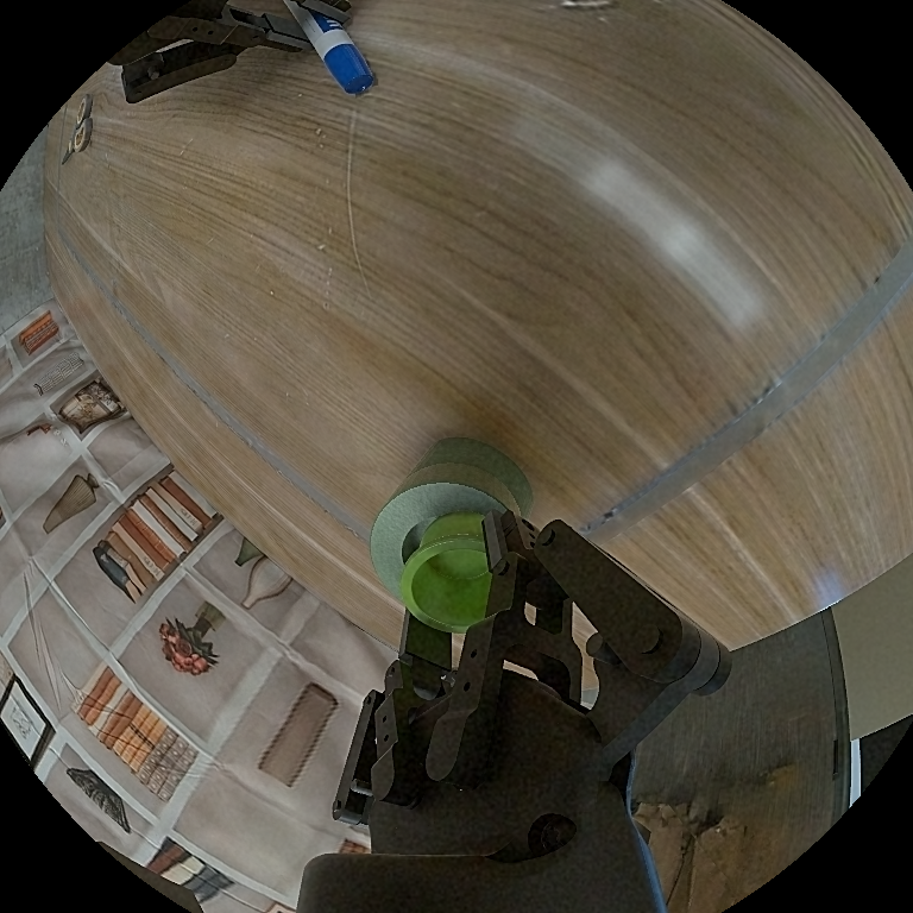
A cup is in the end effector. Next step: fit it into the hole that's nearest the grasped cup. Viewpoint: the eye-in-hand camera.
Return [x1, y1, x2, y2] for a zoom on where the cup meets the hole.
[350, 410, 590, 650]
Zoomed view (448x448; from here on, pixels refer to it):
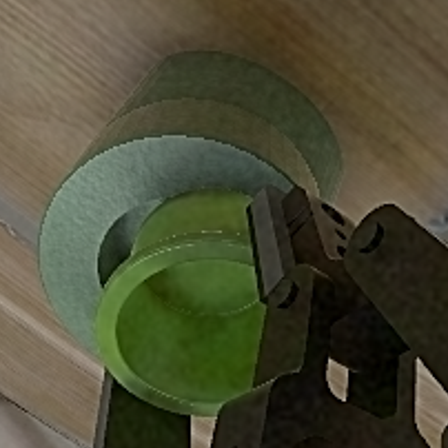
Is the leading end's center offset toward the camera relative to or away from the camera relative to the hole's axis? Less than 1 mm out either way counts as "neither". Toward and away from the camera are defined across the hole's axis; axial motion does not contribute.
Toward
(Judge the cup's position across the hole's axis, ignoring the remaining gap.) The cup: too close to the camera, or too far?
Too close
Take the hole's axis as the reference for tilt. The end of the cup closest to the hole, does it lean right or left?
It leans left.
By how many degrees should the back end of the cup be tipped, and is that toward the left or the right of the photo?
5°, toward the left.
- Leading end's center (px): (211, 254)
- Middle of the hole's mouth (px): (180, 274)
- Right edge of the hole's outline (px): (264, 290)
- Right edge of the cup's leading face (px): (285, 264)
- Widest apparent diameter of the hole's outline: 170 px
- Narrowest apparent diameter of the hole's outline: 144 px
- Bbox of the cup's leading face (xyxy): [134, 186, 287, 314]
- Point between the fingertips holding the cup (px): (216, 306)
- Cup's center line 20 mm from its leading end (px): (211, 299)
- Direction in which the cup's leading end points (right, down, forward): [0.01, -0.32, 0.95]
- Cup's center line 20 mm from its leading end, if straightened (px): (204, 294)
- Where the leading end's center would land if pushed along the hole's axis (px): (212, 245)
